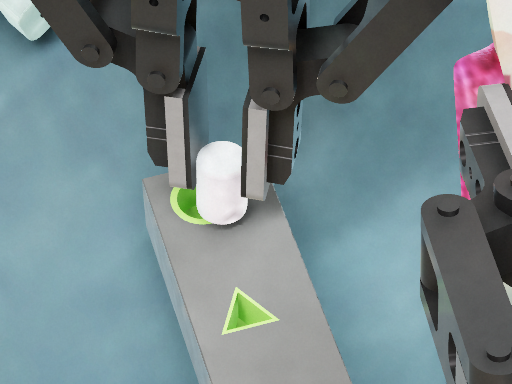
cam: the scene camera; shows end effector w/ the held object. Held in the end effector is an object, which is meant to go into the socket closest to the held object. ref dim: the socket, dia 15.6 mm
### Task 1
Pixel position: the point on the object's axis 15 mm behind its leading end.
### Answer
[222, 172]
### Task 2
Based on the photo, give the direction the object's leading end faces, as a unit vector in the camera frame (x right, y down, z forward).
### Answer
[-0.02, 0.68, 0.73]
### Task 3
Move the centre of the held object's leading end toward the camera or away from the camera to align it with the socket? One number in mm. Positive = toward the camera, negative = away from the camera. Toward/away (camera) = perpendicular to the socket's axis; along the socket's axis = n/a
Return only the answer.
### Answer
-5.5
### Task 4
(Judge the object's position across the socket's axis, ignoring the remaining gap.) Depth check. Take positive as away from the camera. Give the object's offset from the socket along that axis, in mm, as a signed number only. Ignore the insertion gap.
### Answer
-5.5
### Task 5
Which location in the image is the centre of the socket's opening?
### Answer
[203, 198]
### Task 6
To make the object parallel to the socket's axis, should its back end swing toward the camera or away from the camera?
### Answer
Toward
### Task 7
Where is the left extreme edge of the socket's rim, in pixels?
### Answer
[176, 199]
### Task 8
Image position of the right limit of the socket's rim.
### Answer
[230, 196]
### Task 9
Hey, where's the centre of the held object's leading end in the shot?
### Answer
[221, 207]
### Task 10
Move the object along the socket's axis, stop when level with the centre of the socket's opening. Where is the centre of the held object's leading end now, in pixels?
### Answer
[222, 212]
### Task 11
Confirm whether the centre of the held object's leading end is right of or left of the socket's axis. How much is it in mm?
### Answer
Right, 5.3 mm
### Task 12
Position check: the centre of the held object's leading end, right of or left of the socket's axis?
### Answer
Right
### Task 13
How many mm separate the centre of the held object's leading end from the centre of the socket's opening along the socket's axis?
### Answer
2.0 mm
